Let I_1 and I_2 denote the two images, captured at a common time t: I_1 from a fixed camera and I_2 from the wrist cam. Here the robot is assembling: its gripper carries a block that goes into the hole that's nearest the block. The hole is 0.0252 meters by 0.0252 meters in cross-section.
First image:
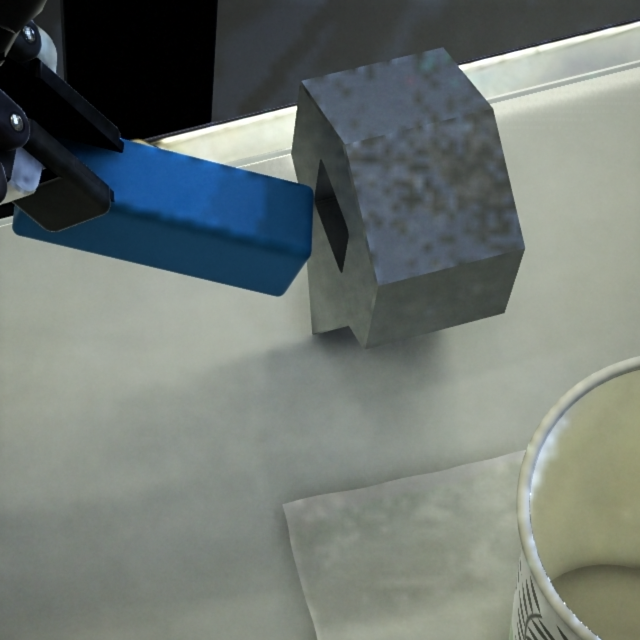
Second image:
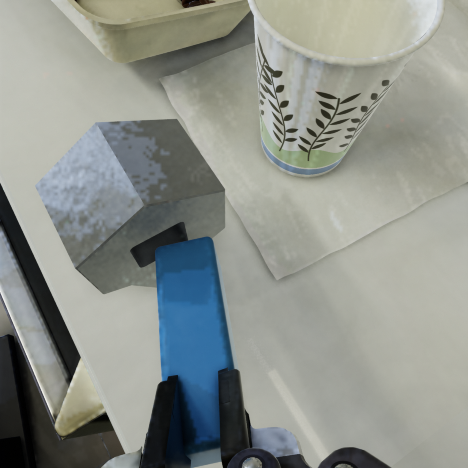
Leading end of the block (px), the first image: (299, 243)
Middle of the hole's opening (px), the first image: (331, 216)
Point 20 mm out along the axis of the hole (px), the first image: (262, 233)
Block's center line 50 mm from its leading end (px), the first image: (124, 200)
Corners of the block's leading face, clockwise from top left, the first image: (316, 185), (313, 256), (283, 300), (286, 230)
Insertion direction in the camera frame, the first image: [0.95, -0.25, 0.20]
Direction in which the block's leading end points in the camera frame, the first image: [0.93, 0.22, 0.29]
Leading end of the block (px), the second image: (188, 256)
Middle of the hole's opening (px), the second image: (161, 245)
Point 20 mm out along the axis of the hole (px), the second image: (183, 283)
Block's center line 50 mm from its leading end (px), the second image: (202, 370)
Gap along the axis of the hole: 12.0 mm
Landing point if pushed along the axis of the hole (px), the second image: (175, 233)
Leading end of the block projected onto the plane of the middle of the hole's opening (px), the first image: (341, 232)
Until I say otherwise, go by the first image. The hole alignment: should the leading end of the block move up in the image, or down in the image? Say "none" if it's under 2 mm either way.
Up
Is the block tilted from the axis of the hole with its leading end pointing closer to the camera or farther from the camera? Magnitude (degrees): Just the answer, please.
Farther, 6°
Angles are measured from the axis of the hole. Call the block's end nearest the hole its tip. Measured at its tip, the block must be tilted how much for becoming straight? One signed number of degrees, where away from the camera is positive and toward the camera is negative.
-6°
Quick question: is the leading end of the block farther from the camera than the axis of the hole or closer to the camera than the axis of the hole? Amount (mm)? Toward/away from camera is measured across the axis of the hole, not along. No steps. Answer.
Closer, 7.0 mm
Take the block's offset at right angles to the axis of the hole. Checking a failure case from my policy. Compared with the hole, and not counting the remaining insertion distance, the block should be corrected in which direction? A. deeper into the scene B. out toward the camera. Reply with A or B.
A
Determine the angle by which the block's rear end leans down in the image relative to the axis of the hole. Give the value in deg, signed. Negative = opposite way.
-27
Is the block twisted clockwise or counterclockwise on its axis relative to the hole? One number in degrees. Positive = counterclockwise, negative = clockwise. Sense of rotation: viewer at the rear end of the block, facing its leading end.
3
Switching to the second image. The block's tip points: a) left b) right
b
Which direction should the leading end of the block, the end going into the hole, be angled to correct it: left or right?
left
